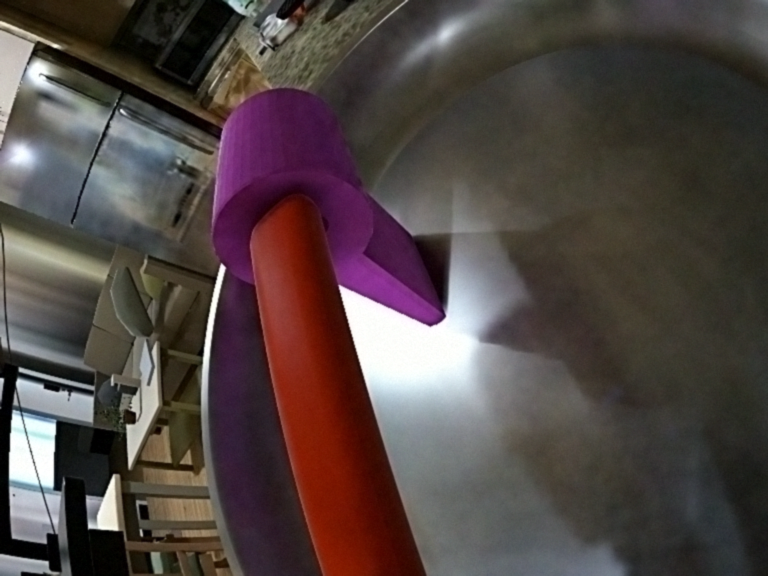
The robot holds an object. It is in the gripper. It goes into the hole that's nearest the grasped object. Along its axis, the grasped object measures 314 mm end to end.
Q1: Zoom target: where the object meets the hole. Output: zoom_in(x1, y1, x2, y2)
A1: zoom_in(110, 50, 510, 450)
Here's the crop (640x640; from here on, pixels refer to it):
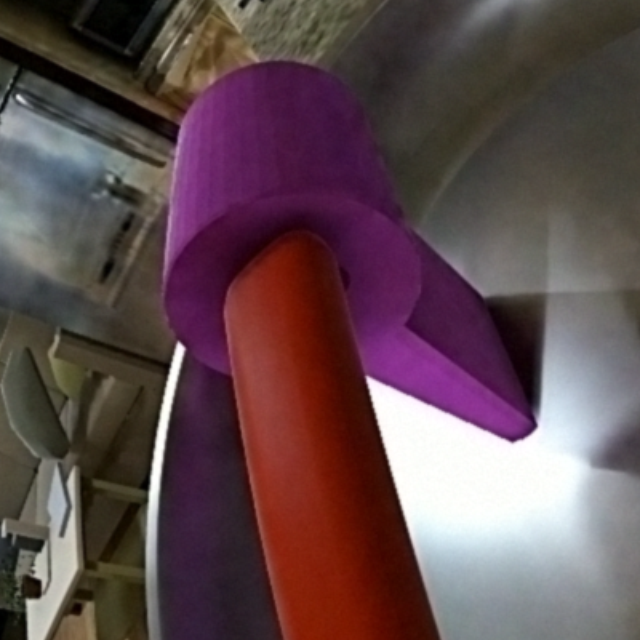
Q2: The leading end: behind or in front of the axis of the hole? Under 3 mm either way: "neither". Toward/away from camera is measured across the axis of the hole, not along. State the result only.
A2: in front
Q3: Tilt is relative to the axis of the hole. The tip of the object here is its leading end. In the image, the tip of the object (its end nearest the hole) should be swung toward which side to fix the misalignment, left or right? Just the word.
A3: right
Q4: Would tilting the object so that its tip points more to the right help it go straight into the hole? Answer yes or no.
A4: yes
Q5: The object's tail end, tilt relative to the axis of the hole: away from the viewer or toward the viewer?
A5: away
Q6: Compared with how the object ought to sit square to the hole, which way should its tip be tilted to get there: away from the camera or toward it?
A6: Away from the camera
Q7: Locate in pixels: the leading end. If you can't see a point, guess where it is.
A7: (273, 257)
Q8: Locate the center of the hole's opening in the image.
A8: (294, 301)
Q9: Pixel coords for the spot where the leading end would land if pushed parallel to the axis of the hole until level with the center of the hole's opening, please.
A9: (273, 254)
